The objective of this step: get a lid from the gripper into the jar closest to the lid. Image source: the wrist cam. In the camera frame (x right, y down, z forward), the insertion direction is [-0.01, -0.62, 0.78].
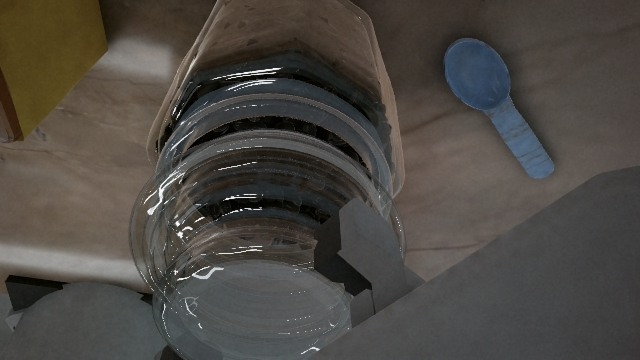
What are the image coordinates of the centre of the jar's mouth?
x=274, y=207

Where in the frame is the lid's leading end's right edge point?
x=378, y=233

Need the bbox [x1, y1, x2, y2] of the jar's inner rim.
[167, 116, 378, 274]

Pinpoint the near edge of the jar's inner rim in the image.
x=284, y=116

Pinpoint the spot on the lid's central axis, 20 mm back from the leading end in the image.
x=268, y=261

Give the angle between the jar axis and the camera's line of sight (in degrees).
42

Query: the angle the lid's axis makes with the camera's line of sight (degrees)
40

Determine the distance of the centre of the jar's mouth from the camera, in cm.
18.1 cm

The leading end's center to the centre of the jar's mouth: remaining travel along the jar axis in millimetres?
13.9 mm

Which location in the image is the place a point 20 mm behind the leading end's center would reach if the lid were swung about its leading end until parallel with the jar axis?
x=269, y=264

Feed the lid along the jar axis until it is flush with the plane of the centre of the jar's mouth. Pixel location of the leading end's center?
x=275, y=199

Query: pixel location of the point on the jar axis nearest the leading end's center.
x=272, y=231

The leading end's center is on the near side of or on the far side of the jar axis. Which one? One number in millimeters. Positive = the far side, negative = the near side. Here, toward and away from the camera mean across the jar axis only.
-4.4

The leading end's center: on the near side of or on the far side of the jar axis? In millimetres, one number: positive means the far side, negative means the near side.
-4.4

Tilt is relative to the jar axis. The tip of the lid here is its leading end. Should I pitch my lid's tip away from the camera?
No.

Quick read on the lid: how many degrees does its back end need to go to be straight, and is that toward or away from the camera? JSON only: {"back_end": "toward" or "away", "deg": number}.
{"back_end": "away", "deg": 5}

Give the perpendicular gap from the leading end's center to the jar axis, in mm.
4.4
